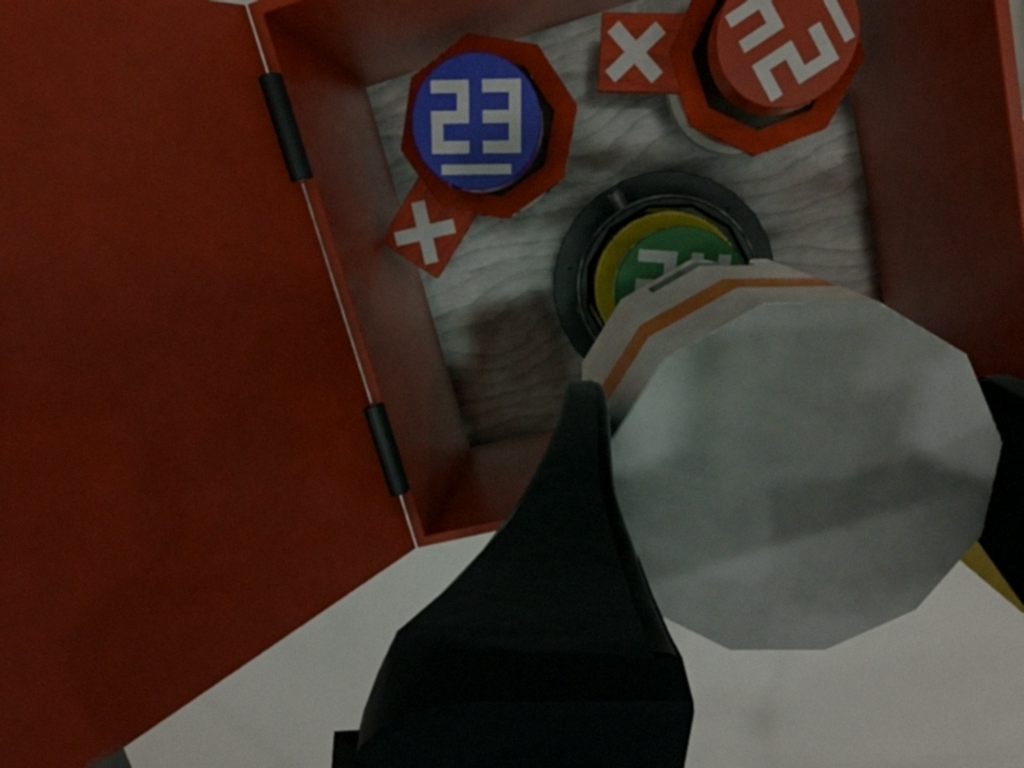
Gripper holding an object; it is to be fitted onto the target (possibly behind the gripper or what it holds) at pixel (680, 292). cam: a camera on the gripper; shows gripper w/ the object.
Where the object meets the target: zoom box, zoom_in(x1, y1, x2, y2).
zoom_in(420, 60, 980, 620)
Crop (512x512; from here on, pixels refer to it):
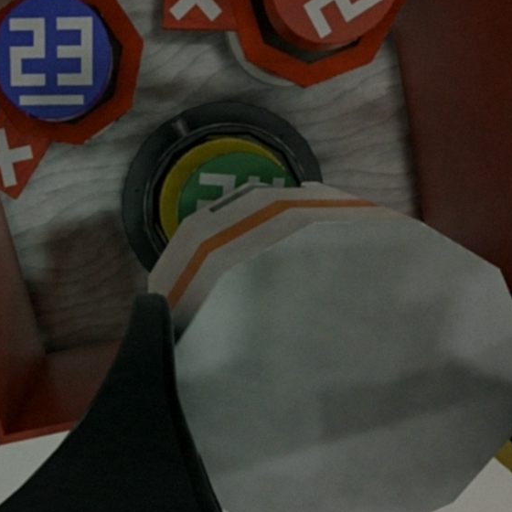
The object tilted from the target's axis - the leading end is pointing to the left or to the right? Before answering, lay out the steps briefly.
Leading end at (271,306)
30 mm back along its center line: (311,353)
If it were straight, that would be at (301,340)
The difference has a component of 11.4 px to the right
At about 5.03 px/mm, that's 11.4 / 5.03 = 2.3 mm
Its tail end leans asin(2.3 / 30) = 4° that way, so its leading end points to the left
Answer: left
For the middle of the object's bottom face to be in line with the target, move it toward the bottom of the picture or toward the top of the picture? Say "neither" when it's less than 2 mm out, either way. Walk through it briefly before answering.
Leading end at (271,306), target at (238,212)
Gap along the axis ≈ 19.7 mm
Pushed straight on, it lands at (257,290)
Its miss has a component of 77.8 px toward the bottom of the picture
Scale that way ≈ 3.56 px/mm
Offset = 77.8 / 3.56 = 21.9 mm
Answer: up
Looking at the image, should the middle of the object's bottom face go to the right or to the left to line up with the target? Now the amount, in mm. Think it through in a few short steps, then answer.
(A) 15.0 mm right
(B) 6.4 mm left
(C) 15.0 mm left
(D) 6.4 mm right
Leading end at (271,306), target at (238,212)
Gap along the axis ≈ 19.7 mm
Pushed straight on, it lands at (257,290)
Its miss has a component of 23.5 px to the right
Scale that way ≈ 3.65 px/mm
Offset = 23.5 / 3.65 = 6.4 mm
Answer: B
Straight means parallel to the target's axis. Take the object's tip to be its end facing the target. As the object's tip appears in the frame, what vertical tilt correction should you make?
Tip tilted down
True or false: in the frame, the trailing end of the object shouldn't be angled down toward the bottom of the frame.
True
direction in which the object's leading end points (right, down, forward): [0.02, -0.31, 0.95]
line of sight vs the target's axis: 10°
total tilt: 7°
